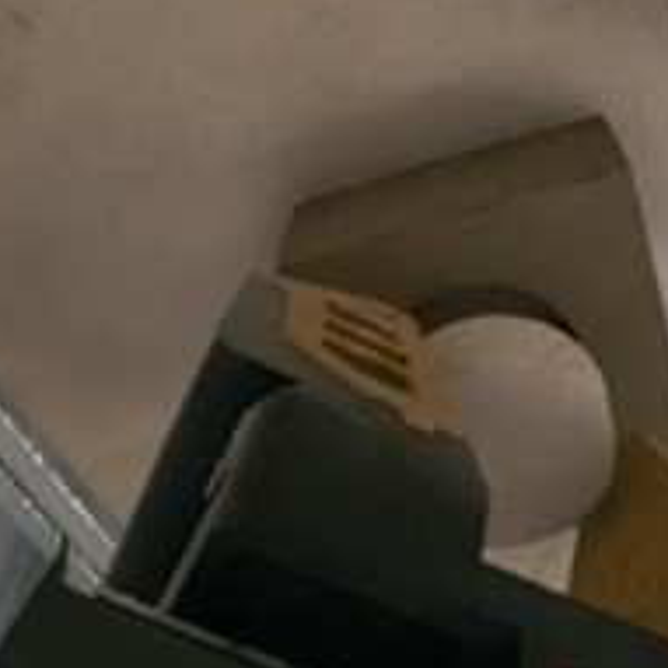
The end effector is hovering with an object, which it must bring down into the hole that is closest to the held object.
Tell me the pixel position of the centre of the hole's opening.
(482,374)
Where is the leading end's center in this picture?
(495,414)
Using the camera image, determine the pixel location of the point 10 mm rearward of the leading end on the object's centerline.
(498,450)
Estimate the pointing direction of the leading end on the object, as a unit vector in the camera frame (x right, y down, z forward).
[-0.01, -0.59, 0.81]
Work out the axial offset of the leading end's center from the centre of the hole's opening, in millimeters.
19.6 mm
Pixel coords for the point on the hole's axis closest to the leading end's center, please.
(487,437)
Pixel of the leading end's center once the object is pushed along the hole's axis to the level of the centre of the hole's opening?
(489,352)
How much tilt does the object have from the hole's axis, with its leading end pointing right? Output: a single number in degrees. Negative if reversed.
1
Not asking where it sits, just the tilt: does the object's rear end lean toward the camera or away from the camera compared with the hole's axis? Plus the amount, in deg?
0 deg
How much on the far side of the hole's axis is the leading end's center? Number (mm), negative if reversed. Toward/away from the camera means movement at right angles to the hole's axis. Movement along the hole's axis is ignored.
-4.4
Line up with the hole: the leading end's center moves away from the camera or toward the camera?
Away
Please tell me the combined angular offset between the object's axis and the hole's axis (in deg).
1 deg
